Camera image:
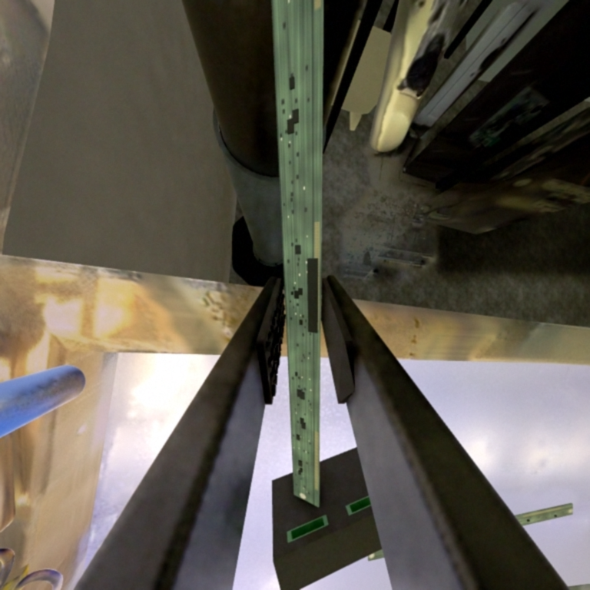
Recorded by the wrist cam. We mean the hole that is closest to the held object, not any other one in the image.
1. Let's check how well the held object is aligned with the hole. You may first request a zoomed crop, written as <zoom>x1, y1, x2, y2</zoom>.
<zoom>220, 410, 390, 580</zoom>
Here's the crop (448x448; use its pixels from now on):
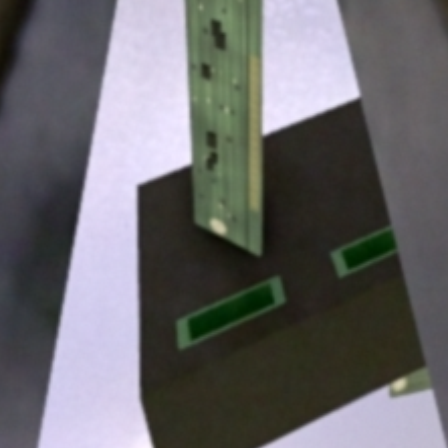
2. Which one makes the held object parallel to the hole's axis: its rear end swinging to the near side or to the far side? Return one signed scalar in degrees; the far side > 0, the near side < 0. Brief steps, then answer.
If it were straight, the held object would be seen about 40° from end-on
It's seen about 26° from end-on
Its rear end leans 40 - 26 = 14° to the near side, so its leading end points to the far side
Final answer: 14
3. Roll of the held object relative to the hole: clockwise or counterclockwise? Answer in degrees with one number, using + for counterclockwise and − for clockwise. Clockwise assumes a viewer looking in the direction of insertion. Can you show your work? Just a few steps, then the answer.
Across its leading end, its midline runs from (195, 220) to (260, 253)
Matched to the hole, that would run from (193, 245) to (260, 227)
So it's rolled about 32° clockwise
Final answer: -32
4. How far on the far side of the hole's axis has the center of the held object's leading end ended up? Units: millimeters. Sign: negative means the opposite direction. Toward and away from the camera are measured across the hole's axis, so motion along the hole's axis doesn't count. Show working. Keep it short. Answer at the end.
Leading end at (227, 236), hole at (230, 311)
Gap along the axis ≈ 3.9 mm
Pushed straight in, it lands at (230, 249)
Its miss has a component of 56.1 px to the far side
Scale that way ≈ 4.62 px/mm
Offset = 56.1 / 4.62 = 12.1 mm
Final answer: 12.1
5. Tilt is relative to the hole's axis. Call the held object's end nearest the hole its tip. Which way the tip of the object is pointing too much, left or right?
It points too much to the left.
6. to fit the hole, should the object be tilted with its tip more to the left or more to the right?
right
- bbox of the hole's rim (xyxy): [186, 282, 275, 342]
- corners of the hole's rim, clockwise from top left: (186, 319), (270, 282), (275, 303), (188, 342)
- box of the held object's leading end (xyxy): [194, 217, 261, 256]
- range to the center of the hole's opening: 19.7 cm
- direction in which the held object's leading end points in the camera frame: [0.03, 0.97, 0.25]
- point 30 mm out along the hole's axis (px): (203, 202)
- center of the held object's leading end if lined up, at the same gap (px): (227, 297)
